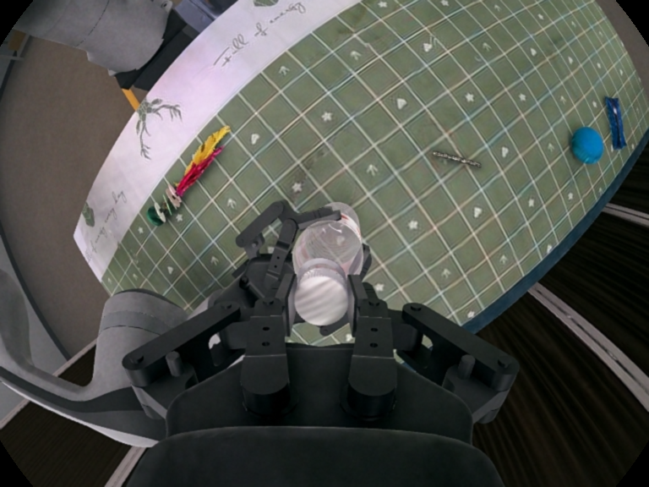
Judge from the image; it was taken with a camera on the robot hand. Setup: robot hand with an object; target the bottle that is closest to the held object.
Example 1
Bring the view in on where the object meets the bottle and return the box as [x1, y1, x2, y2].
[290, 250, 390, 350]
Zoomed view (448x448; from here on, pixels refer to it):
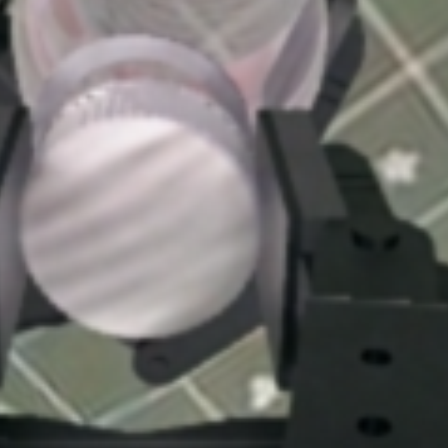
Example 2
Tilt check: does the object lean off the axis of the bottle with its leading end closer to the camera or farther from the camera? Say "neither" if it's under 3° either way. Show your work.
If it were straight, the object would be seen about 27° from end-on
It's seen about 21° from end-on
Its tail end leans 27 - 21 = 6° closer to the camera, so its leading end points farther from the camera
=> farther
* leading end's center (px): (142,186)
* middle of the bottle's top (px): (141,141)
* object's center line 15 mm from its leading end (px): (141,230)
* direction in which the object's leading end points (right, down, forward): [0.01, -0.19, 0.98]
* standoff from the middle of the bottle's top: 14.9 mm
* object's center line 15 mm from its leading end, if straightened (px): (130,238)
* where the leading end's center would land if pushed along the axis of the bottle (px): (153,142)
